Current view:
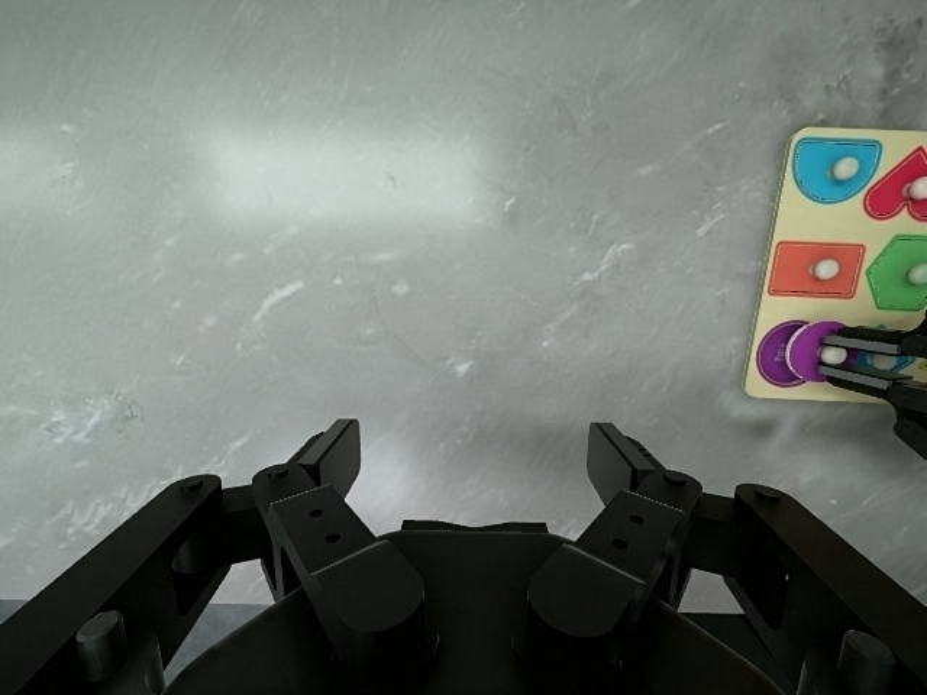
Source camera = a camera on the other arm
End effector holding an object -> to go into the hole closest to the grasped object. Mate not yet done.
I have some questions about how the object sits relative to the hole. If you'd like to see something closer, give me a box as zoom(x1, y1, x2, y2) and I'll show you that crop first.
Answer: zoom(750, 270, 900, 420)
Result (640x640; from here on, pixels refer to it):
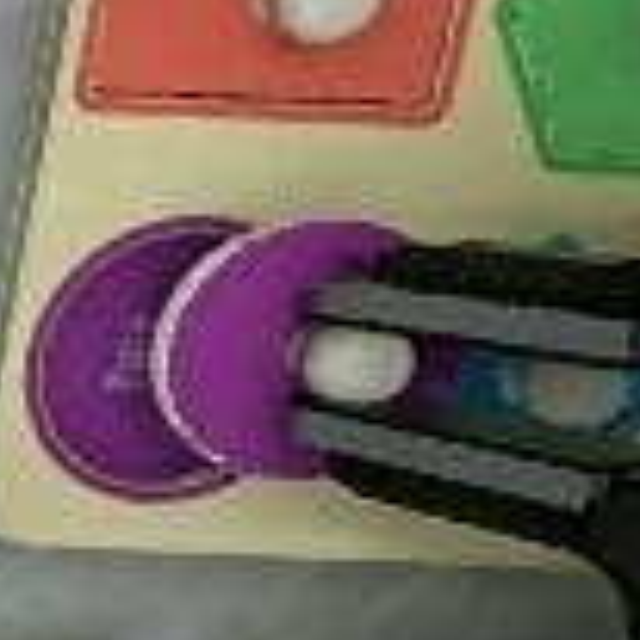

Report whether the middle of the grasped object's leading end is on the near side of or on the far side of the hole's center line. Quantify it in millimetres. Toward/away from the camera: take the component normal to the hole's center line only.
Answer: Far side, 8.8 mm

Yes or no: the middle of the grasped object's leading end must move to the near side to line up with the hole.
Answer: Yes

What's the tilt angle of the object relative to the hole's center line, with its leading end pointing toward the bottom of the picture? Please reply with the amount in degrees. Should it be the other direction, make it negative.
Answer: -1.6

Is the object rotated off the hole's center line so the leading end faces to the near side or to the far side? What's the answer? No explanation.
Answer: Far side

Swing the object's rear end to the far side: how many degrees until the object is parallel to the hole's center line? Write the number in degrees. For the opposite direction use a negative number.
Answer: 5.7
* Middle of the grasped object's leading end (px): [298, 347]
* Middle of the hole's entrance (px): [176, 361]
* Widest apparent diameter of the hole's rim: 280 px
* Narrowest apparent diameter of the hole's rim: 238 px
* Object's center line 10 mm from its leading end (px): [350, 361]
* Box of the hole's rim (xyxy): [42, 234, 312, 486]
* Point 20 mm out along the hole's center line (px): [284, 388]
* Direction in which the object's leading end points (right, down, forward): [0.12, -0.19, 0.97]
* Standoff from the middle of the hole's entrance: 10.1 mm
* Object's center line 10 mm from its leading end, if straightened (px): [357, 360]
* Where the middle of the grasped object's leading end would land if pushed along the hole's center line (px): [243, 335]
